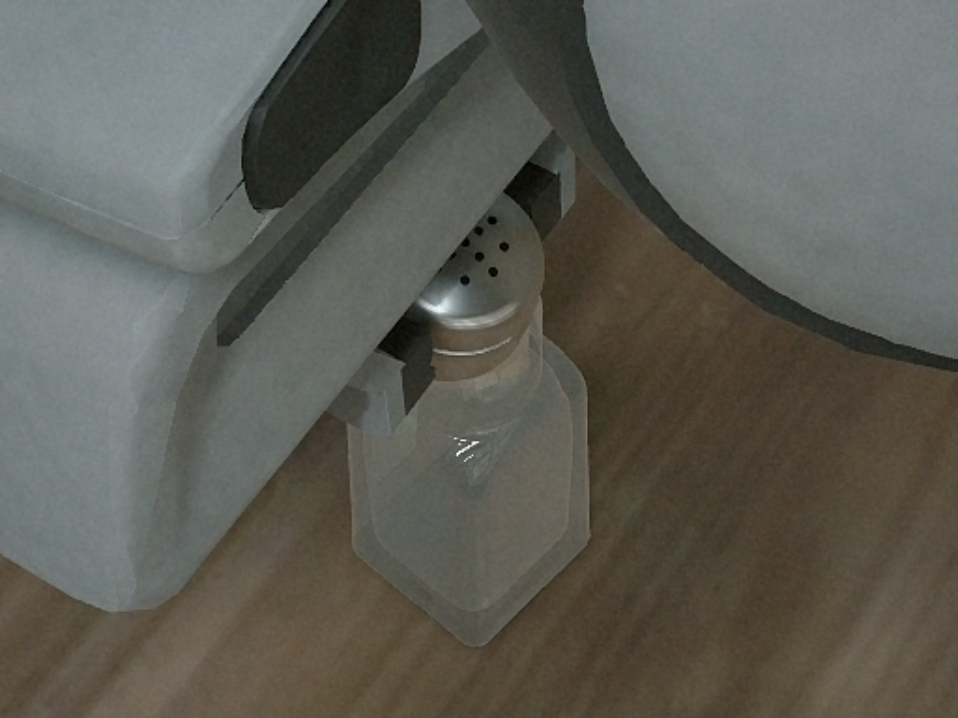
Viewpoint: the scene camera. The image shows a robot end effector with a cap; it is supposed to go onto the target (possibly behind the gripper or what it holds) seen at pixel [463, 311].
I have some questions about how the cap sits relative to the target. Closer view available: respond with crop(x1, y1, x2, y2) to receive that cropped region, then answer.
crop(210, 230, 620, 640)
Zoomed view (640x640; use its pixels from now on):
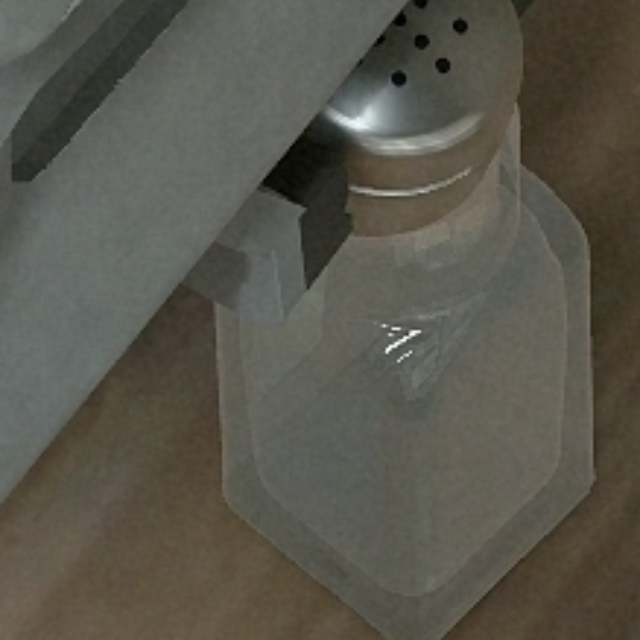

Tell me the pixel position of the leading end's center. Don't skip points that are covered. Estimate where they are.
[360, 106]

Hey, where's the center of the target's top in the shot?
[395, 127]

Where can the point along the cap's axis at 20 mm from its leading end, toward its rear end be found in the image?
[394, 29]

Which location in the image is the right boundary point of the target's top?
[520, 122]

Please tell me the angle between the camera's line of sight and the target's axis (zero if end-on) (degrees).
34 degrees

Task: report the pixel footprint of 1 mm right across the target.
8.2

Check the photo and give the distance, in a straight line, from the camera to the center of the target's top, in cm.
42.8 cm

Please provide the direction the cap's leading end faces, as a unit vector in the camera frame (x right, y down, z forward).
[-0.20, 0.40, 0.89]

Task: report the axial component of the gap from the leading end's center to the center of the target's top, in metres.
0.018 m

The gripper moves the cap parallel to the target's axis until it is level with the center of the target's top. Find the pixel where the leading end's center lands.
[364, 192]

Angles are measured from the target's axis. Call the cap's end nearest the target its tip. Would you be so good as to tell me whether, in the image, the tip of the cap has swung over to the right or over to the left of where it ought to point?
It has swung 12° over to the left.

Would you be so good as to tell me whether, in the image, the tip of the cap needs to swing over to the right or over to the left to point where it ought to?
It needs to swing 12° over to the right.

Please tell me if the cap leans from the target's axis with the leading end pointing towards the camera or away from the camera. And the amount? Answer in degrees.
away, 9 degrees

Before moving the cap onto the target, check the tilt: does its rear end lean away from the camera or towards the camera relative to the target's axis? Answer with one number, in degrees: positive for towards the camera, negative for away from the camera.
9

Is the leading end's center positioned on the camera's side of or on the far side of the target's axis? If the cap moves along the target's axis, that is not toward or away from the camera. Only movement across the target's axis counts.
camera's side
